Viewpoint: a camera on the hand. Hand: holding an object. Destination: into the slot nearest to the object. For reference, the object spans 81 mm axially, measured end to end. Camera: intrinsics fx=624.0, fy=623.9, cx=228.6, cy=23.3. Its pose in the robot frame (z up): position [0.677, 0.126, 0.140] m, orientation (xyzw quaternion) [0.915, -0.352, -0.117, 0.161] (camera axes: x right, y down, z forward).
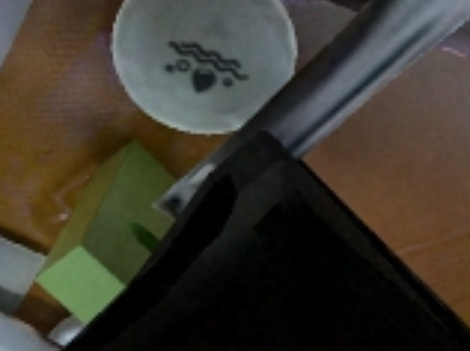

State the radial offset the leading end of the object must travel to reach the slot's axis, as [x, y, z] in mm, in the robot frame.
[0.0, -1.5, -5.0]

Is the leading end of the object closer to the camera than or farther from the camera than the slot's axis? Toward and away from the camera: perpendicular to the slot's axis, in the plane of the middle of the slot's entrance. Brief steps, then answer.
Leading end at (181, 227), slot at (152, 243)
Gap along the axis ≈ 12.2 mm
Pushed straight in, it lands at (142, 255)
Its miss has a component of 14.4 px closer to the camera
Scale that way ≈ 2.78 px/mm
Offset = 14.4 / 2.78 = 5.2 mm
Answer: closer

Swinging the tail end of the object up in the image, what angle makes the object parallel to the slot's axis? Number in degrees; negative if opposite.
-6

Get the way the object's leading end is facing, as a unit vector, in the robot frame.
[-0.99, -0.11, 0.01]

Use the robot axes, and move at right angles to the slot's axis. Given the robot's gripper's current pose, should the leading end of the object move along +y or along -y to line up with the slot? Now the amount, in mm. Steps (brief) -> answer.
Move down in the image ≈ -0.8 mm, along [0.00, -0.90, 0.44]
Move farther from the camera ≈ 5.2 mm, along [0.00, -0.44, -0.90]
y: -0.8 × -0.9 + 5.2 × -0.44 = -1.6 mm
Answer: -y, 1.6 mm

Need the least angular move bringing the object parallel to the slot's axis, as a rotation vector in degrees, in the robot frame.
[0, 0, -6]

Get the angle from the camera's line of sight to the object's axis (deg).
54 degrees

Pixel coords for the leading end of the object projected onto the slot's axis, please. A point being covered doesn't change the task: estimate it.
(190, 216)
